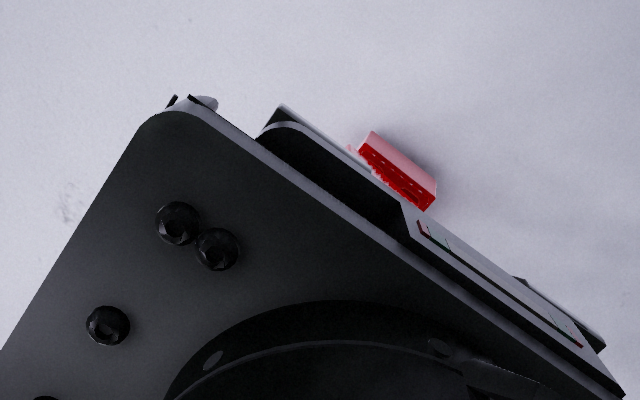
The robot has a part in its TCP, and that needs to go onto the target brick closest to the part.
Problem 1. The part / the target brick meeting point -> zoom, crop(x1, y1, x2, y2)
crop(210, 80, 480, 350)
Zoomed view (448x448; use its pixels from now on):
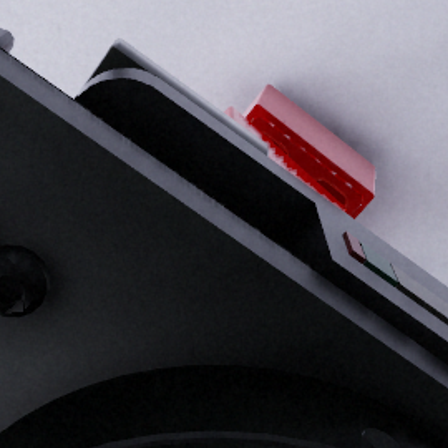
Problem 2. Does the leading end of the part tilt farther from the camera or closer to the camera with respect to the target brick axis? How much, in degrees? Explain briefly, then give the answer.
Leading end at [234, 211]
10 mm back along its center line: [236, 229]
If it were straight, that would be at [226, 229]
The difference has a component of 2.9 px closer to the camera
At about 4.82 px/mm, that's 2.9 / 4.82 = 0.6 mm
Its rear end leans asin(0.6 / 10) = 3° that way, so its leading end points farther from the camera
Answer: farther, 3°
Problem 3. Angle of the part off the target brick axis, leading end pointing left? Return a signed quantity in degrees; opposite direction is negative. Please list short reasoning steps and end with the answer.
Leading end at [234, 211]
10 mm back along its center line: [236, 229]
If it were straight, that would be at [226, 229]
The difference has a component of 8.7 px right
At about 5.27 px/mm, that's 8.7 / 5.27 = 1.7 mm
Its rear end leans asin(1.7 / 10) = 10° that way, so its leading end points left
Answer: 10
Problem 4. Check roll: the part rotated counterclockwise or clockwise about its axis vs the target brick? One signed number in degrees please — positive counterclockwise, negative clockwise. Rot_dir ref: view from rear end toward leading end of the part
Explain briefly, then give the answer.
Across its leading end, its midline runs from [183, 263] to [288, 156]
Matched to the target brick, that would run from [188, 267] to [283, 151]
So it's rolled about 6° clockwise
Answer: -6
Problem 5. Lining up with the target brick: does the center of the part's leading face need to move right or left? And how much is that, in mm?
right, 6.2 mm
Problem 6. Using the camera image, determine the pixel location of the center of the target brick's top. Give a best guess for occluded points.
[268, 207]
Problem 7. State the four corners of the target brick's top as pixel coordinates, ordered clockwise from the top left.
[256, 113], [367, 200], [280, 294], [175, 213]
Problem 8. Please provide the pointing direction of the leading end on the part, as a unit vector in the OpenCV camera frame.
[0.03, -0.34, 0.94]
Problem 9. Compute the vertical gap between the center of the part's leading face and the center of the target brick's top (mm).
8.4 mm
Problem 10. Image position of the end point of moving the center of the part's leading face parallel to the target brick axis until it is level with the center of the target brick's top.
[240, 197]
